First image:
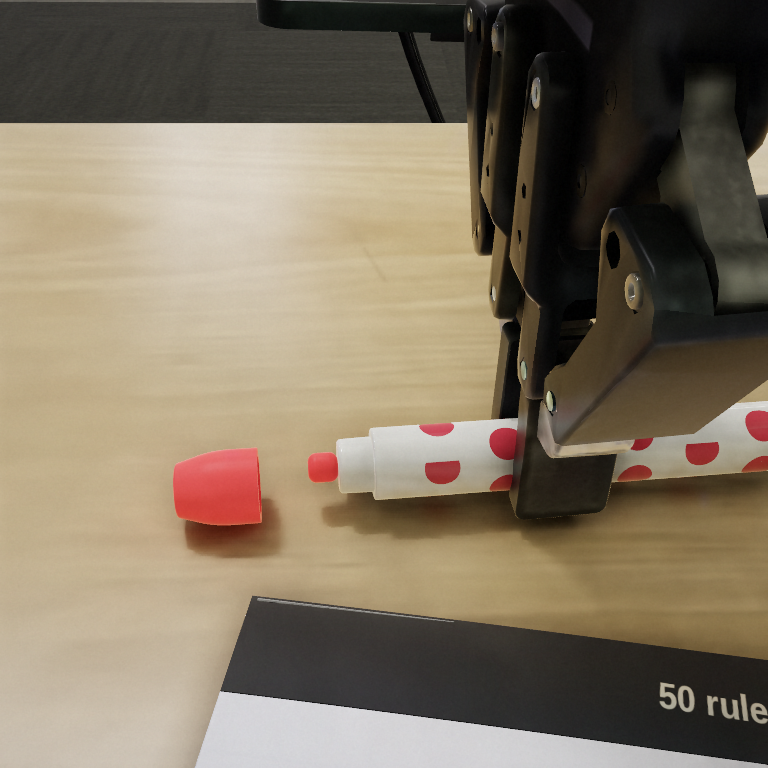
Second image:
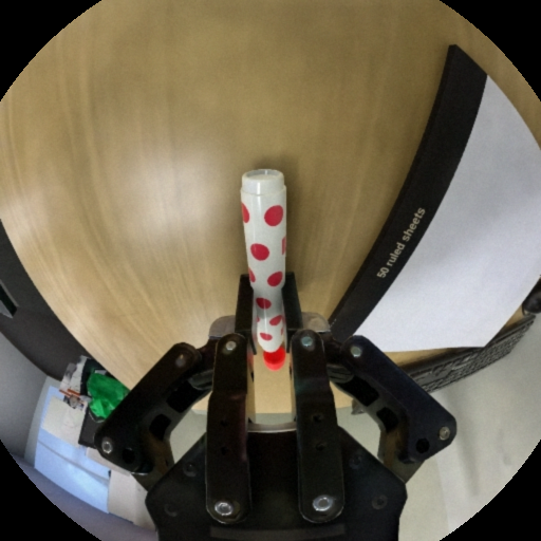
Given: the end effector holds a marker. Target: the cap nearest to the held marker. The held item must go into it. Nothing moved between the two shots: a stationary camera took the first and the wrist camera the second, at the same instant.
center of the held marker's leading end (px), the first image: (307, 468)
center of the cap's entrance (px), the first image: (259, 485)
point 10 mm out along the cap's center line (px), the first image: (302, 482)
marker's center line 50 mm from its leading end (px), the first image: (518, 453)
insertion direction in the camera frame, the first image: [-0.99, 0.06, -0.10]
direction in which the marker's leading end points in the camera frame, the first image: [-0.99, 0.06, -0.09]
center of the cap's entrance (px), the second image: (274, 354)
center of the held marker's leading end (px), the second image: (271, 349)
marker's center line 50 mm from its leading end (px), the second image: (268, 305)
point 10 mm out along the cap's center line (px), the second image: (274, 348)
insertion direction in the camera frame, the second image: [0.03, 0.76, 0.65]
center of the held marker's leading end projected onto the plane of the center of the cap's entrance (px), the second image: (271, 356)
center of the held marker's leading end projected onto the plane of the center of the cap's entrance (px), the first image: (258, 471)
